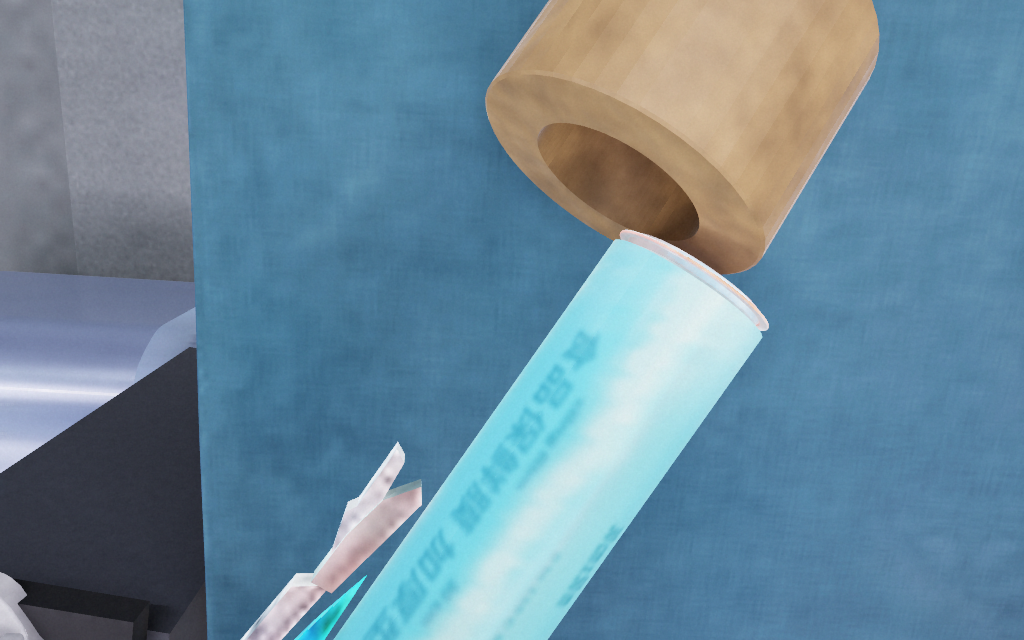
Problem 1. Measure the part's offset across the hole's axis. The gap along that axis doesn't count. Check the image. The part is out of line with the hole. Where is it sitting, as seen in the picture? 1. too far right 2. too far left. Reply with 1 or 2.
1

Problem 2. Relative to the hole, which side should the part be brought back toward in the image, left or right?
Left

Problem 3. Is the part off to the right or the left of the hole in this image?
The right

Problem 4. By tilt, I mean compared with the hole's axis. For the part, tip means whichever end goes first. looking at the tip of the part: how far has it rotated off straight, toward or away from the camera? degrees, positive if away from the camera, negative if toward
-9.1°

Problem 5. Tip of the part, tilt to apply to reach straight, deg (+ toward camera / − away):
-9.1°

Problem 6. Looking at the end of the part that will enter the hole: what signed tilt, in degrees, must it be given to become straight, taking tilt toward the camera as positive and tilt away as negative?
-9.1°

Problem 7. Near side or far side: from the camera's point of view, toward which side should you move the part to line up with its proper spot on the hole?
Near side

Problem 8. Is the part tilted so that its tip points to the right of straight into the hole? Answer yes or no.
yes
